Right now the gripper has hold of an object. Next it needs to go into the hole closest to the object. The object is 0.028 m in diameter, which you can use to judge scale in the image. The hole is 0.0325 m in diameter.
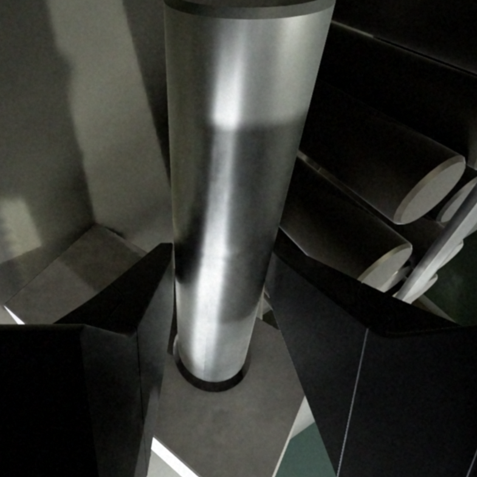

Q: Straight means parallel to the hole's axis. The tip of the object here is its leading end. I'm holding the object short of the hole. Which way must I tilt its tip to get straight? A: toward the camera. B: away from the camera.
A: B
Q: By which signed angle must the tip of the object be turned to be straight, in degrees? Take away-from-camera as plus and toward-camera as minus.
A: +3°
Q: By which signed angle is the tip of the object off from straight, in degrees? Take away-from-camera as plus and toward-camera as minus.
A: -3°
